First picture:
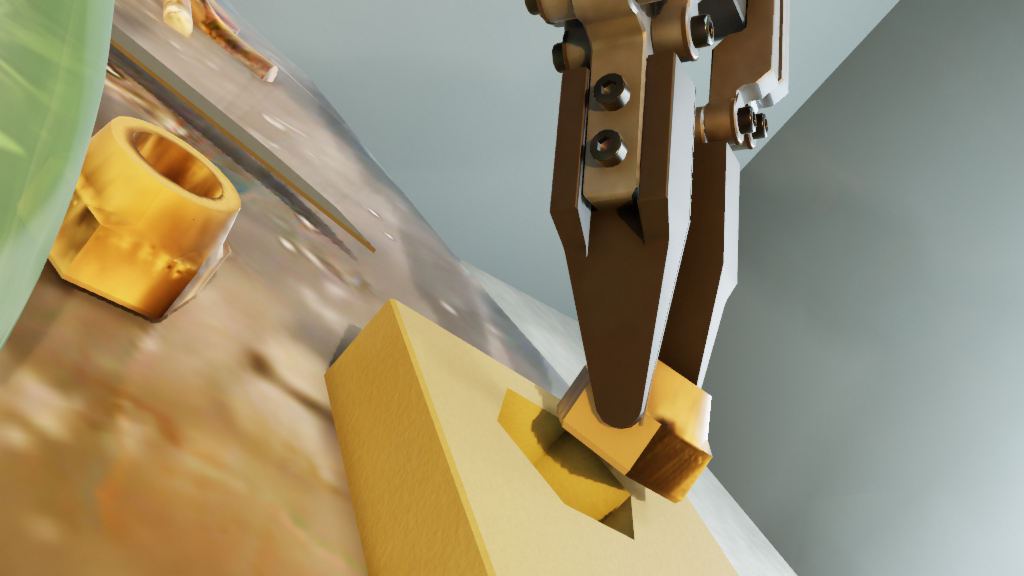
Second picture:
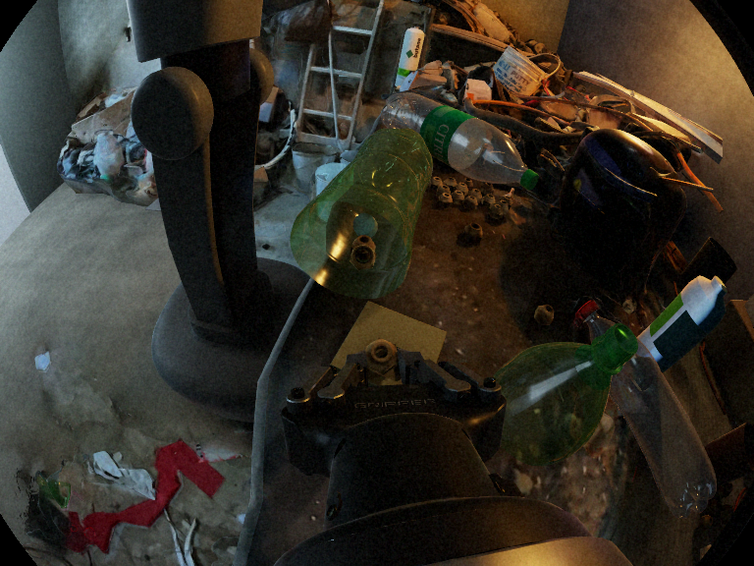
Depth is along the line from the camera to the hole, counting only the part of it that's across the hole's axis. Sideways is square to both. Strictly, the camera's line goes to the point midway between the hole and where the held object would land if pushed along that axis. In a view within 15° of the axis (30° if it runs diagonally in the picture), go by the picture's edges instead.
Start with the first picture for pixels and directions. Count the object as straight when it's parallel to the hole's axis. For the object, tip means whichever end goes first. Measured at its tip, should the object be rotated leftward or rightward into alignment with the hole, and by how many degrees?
Leftward, 9.3°
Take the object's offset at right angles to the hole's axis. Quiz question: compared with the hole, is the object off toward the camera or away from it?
Away from it
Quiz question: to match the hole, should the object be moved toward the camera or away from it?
Toward it
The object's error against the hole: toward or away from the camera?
Away
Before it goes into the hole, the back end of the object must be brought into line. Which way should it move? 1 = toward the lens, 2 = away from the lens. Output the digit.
1
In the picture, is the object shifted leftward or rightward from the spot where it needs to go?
It's shifted rightward.
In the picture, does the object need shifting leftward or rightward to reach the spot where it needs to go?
It needs shifting leftward.
